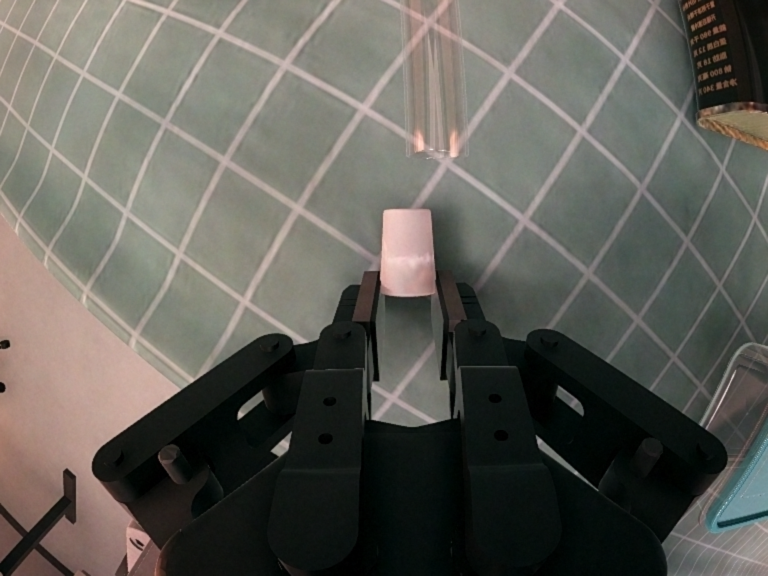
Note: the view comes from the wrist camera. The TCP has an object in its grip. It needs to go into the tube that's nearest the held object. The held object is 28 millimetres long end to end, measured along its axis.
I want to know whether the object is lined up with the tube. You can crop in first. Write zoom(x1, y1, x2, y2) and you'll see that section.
zoom(300, 90, 530, 320)
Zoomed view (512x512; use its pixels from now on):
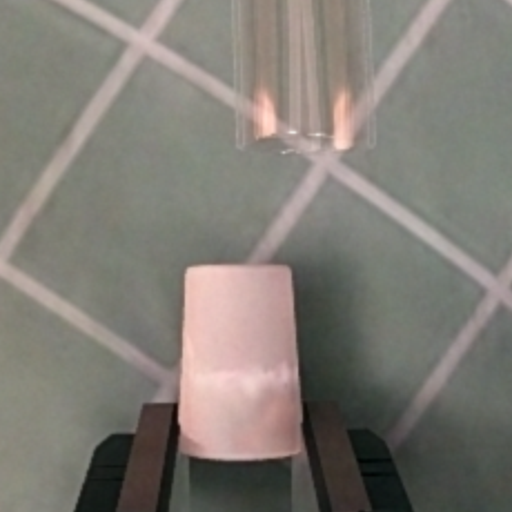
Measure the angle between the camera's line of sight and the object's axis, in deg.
87 degrees
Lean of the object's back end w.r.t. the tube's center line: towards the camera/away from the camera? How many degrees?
towards, 4 degrees
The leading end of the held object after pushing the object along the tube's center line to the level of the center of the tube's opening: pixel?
[235, 153]
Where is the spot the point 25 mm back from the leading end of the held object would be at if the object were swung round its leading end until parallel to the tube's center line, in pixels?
[241, 427]
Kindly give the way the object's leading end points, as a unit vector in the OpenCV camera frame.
[-0.02, -0.99, -0.17]
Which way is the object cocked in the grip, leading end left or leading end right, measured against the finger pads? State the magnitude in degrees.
0 degrees
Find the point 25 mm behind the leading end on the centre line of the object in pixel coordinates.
[240, 429]
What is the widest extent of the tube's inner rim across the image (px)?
127 px
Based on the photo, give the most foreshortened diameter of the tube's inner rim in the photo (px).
15 px
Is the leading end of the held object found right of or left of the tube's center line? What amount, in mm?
left, 10.4 mm
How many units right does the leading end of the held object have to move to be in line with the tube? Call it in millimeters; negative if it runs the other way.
10.4
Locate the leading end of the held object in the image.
[238, 266]
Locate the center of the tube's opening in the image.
[306, 146]
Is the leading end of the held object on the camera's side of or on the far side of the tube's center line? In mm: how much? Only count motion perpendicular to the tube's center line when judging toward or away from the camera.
Can't tell exactly from this view: probably between 2.0 mm to the far side and 13.0 mm to the far side. I'd look again from closer, or from another side.
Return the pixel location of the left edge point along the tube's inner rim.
[242, 147]
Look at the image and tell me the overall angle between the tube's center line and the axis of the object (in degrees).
4 degrees
